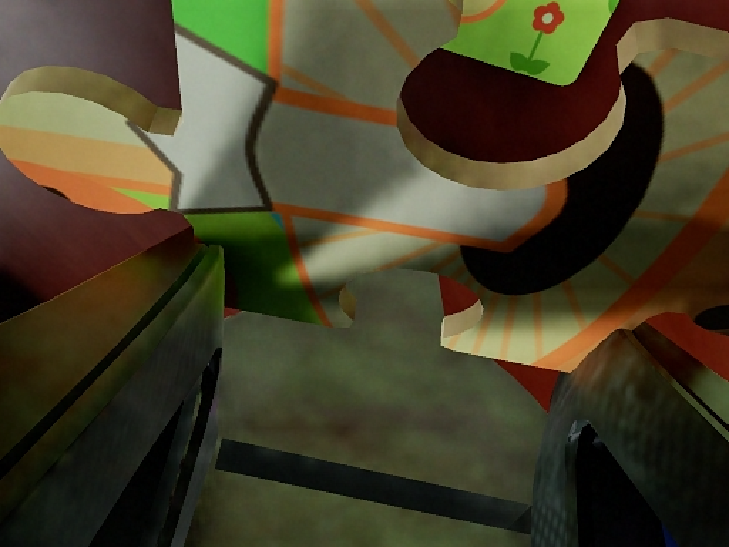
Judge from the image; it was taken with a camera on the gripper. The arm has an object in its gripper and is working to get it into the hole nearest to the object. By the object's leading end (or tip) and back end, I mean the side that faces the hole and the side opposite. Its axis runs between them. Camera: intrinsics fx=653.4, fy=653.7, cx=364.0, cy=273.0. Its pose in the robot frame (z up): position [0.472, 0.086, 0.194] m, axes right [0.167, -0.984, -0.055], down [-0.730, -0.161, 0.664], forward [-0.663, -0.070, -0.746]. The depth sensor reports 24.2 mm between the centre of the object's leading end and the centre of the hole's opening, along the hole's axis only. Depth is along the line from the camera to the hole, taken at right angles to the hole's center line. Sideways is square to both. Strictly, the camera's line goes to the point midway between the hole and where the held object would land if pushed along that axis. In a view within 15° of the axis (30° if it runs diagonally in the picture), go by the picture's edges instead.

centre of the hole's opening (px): (383, 488)
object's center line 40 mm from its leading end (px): (551, 15)
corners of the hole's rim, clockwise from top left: (222, 437), (531, 505), (536, 536), (214, 468)
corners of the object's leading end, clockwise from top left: (206, 281), (576, 353), (577, 374), (200, 302)
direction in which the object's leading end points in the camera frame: [-0.17, 0.49, 0.85]
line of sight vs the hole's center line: 35°
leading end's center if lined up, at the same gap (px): (461, 374)
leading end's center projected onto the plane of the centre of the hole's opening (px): (330, 448)
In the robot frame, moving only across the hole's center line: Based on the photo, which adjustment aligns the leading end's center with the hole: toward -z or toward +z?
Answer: +z
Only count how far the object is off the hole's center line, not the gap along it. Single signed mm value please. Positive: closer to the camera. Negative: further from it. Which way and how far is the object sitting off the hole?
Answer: -0.7
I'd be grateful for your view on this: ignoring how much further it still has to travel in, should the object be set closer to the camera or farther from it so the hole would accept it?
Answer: closer
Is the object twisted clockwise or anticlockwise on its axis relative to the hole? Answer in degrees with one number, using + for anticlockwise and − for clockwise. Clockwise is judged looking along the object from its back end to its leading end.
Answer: 0
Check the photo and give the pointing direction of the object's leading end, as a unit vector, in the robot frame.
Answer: [-0.95, 0.03, -0.30]
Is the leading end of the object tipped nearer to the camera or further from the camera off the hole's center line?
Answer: further
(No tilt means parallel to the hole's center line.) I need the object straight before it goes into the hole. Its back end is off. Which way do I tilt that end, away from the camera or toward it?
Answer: Away from the camera.
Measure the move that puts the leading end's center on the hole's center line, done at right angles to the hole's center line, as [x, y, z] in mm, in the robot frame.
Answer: [-1.1, -7.3, 3.9]
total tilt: 19°
